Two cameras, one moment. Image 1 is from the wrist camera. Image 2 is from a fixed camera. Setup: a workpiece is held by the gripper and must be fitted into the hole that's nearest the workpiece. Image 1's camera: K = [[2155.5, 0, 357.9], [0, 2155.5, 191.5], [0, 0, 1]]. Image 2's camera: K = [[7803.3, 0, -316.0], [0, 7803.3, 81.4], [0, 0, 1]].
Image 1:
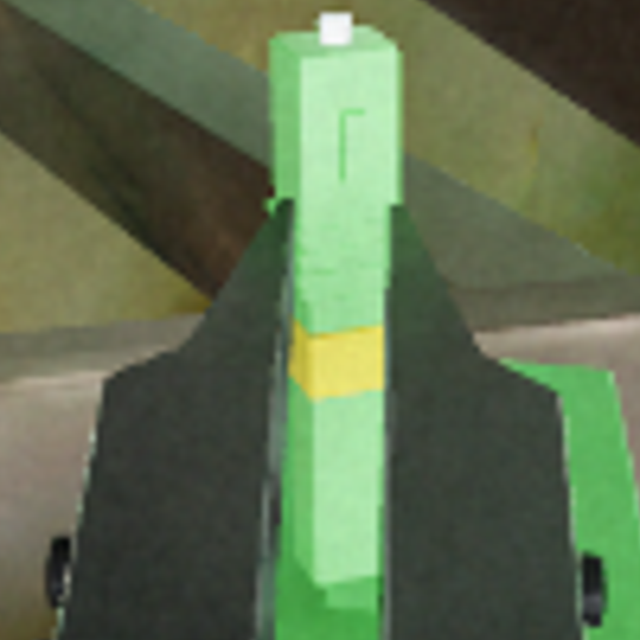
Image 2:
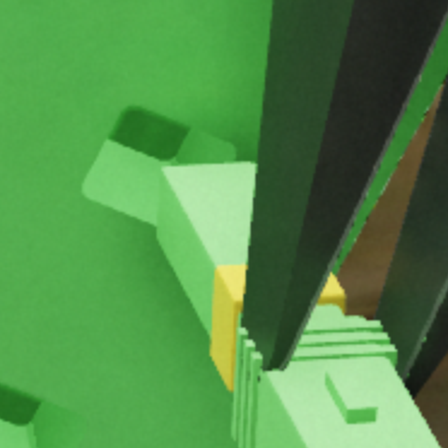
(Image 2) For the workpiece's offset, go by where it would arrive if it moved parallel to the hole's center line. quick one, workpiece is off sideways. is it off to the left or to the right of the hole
to the right

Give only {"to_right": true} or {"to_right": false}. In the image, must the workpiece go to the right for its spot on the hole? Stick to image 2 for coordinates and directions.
{"to_right": false}
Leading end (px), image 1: [341, 565]
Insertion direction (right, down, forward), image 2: [-0.06, -0.43, 0.90]
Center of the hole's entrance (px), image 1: [375, 591]

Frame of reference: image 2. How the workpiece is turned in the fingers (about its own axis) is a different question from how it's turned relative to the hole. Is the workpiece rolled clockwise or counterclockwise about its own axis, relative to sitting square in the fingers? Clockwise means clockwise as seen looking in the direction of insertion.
Counterclockwise

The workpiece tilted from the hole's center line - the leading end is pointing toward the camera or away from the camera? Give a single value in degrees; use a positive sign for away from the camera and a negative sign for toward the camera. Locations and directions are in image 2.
1
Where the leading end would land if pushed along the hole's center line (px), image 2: [201, 185]
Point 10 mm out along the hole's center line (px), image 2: [176, 233]
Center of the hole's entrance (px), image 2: [159, 170]
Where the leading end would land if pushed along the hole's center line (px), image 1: [339, 589]

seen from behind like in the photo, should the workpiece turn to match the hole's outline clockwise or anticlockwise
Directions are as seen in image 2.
clockwise
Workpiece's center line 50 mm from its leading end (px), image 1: [334, 40]
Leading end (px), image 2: [205, 199]
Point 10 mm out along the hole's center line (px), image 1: [383, 491]
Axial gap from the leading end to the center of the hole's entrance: 2 mm
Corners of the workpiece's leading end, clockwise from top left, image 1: [292, 557], [365, 542], [390, 573], [315, 589]

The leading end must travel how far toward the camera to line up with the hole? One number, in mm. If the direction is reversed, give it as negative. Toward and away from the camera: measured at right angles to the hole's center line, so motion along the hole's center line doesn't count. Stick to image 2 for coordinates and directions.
2

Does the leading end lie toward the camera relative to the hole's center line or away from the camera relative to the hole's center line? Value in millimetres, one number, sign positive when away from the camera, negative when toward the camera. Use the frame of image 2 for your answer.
2
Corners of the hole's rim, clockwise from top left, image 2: [127, 101], [241, 147], [191, 239], [77, 193]

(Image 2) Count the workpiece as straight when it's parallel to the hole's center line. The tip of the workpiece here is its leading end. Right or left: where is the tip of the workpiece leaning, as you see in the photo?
left
